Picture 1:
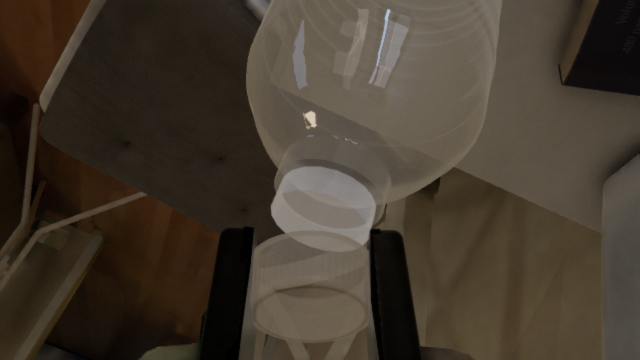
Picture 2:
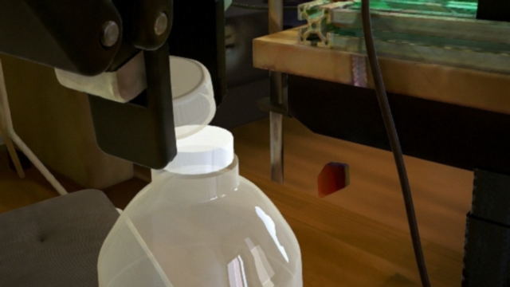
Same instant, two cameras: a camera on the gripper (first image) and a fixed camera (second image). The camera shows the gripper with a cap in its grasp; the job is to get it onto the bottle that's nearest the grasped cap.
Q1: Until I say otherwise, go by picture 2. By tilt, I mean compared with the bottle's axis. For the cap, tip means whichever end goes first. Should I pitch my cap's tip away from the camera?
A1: No.

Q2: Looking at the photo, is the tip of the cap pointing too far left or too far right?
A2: It's pointing too far right.

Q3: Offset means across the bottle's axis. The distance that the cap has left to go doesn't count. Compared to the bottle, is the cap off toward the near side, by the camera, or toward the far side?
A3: Toward the far side, 4.5 mm.

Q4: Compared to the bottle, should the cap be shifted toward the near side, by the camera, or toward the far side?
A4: Toward the near side, 4.5 mm.

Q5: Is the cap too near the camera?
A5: No

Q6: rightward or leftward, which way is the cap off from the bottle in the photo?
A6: leftward
